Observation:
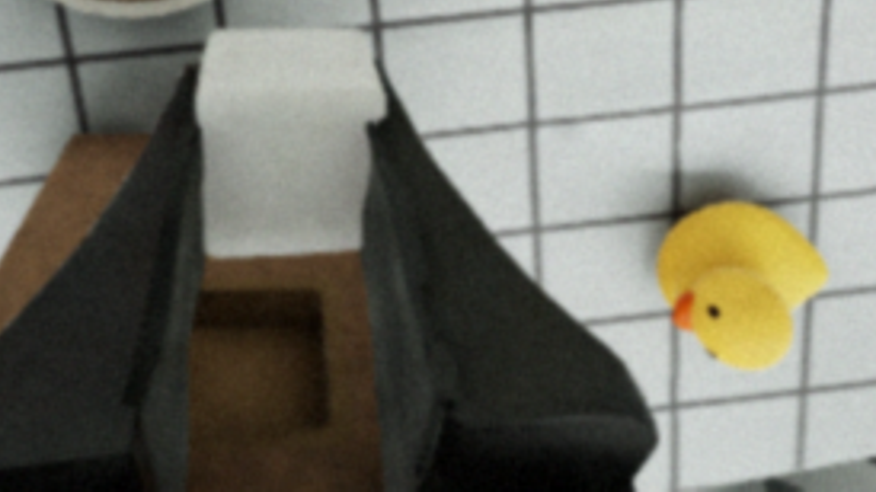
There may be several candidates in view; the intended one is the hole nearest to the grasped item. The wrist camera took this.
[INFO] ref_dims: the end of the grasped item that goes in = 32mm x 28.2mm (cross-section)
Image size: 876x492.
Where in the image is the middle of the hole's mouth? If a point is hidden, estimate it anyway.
(231, 352)
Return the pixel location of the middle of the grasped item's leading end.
(289, 207)
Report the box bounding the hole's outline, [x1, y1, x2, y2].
[113, 286, 332, 438]
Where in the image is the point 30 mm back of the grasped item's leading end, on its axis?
(288, 70)
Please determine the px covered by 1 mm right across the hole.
5.1
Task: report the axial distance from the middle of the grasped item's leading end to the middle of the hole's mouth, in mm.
28.3 mm
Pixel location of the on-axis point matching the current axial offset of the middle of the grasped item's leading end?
(229, 226)
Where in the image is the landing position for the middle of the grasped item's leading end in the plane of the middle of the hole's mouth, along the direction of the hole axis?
(289, 328)
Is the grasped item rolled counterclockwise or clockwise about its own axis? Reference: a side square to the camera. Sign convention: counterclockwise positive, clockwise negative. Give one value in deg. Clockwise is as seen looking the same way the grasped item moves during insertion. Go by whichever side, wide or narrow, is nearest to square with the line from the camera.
+1
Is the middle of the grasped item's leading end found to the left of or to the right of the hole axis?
Right
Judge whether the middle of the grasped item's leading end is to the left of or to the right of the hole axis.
Right
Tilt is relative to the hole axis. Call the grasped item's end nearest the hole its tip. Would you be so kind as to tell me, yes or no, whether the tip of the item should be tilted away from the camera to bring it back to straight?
No
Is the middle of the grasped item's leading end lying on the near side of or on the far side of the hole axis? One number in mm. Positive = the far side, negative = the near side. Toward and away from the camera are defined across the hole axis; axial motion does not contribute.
+4.9
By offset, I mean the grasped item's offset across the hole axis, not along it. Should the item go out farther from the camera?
No
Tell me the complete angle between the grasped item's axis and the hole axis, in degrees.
4°
